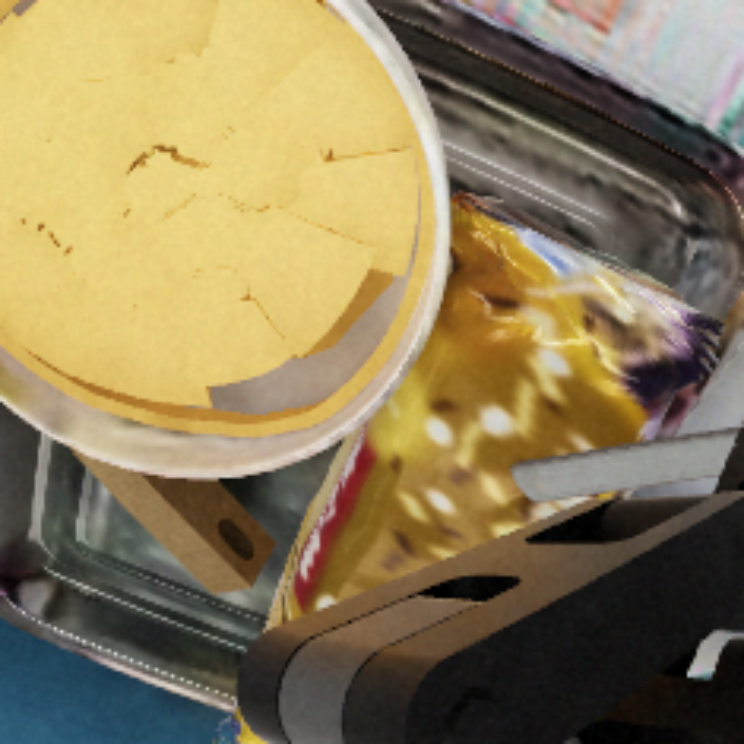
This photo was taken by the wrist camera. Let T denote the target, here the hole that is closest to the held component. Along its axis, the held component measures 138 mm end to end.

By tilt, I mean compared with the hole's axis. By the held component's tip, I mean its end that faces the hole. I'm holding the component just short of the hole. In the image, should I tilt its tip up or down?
Down
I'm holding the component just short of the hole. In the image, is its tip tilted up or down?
Up
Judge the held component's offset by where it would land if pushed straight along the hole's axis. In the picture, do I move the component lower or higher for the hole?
Move it higher in the picture.
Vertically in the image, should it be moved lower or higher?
Higher
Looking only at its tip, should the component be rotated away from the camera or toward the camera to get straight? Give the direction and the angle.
Toward the camera, 7°
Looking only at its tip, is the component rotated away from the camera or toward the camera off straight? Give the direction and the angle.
Away from the camera, 7°
